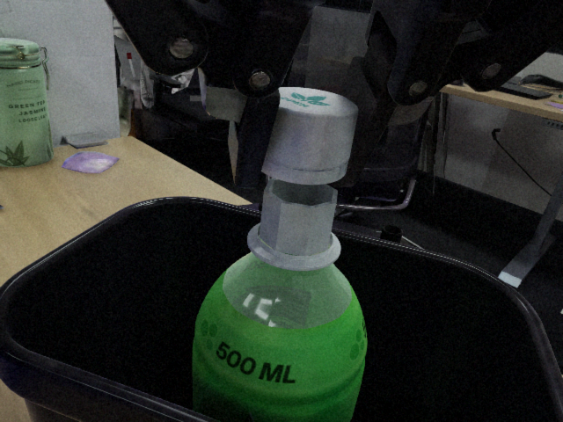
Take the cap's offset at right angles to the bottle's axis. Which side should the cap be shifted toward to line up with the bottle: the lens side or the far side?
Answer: the lens side
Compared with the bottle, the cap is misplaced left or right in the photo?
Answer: Left
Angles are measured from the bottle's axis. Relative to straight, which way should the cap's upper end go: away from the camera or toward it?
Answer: Its upper end should go away from the camera.
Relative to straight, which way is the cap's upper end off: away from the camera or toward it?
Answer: Its upper end is off toward the camera.
